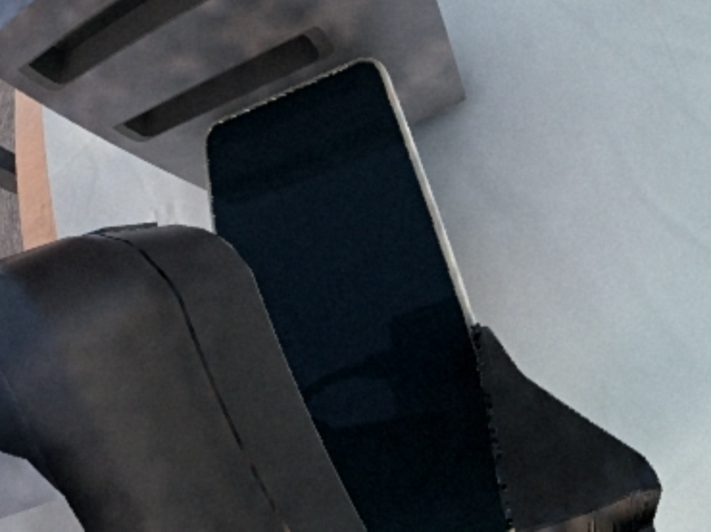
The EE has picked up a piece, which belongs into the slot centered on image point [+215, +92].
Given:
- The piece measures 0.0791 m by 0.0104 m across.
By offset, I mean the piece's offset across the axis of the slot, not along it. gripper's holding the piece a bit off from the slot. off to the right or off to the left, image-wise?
to the right

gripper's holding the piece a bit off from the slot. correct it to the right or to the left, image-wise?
to the left

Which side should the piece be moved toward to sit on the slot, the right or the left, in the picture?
left

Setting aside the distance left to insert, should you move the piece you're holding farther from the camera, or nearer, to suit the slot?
Nearer

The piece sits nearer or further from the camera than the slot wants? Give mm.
Further, 7.4 mm.

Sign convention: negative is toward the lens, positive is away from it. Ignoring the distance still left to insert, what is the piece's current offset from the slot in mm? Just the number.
7.4
